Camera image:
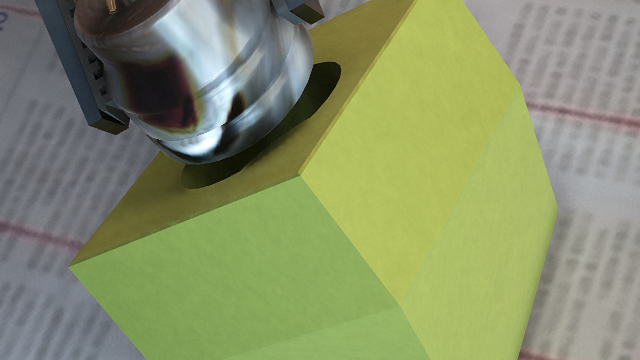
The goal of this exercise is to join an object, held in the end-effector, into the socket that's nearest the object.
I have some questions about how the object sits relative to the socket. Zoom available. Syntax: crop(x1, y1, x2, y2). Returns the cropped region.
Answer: crop(60, 0, 410, 350)
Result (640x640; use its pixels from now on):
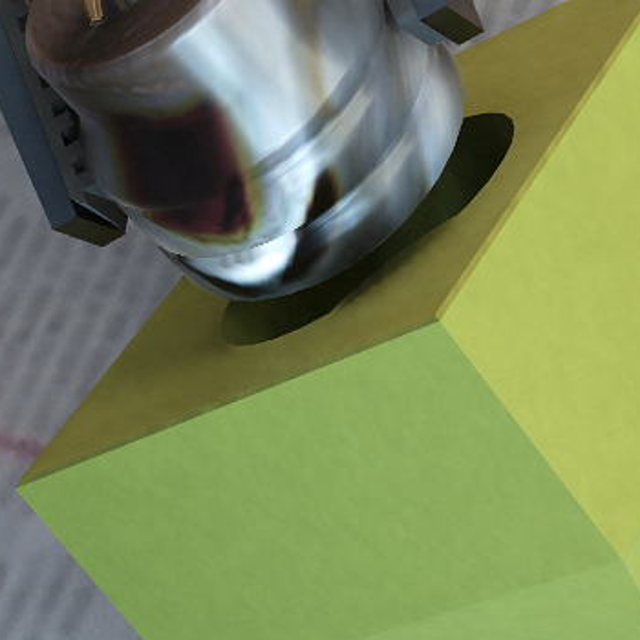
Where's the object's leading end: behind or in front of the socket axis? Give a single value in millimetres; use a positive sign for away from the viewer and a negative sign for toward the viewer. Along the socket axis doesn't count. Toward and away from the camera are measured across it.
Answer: 0.8
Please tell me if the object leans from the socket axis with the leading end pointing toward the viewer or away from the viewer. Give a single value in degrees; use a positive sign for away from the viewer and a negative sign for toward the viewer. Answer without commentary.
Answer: 20
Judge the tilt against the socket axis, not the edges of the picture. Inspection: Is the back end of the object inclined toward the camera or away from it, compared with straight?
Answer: The back end is inclined 20° toward the camera.
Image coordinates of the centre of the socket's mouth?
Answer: (365, 226)
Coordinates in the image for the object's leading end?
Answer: (321, 166)
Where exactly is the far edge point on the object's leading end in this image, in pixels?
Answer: (262, 95)
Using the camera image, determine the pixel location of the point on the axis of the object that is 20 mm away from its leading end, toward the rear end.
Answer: (229, 61)
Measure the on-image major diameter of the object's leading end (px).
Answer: 346
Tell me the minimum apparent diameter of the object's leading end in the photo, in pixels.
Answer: 194
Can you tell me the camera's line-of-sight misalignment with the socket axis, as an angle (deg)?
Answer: 74
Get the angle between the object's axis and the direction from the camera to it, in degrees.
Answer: 56
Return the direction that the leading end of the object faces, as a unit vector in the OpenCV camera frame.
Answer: [0.51, 0.59, 0.62]
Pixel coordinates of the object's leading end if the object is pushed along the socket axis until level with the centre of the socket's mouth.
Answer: (365, 224)
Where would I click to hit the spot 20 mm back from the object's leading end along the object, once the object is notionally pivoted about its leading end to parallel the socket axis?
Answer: (224, 39)
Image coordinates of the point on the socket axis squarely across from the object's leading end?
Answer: (321, 168)
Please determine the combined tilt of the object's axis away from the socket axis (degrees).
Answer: 20
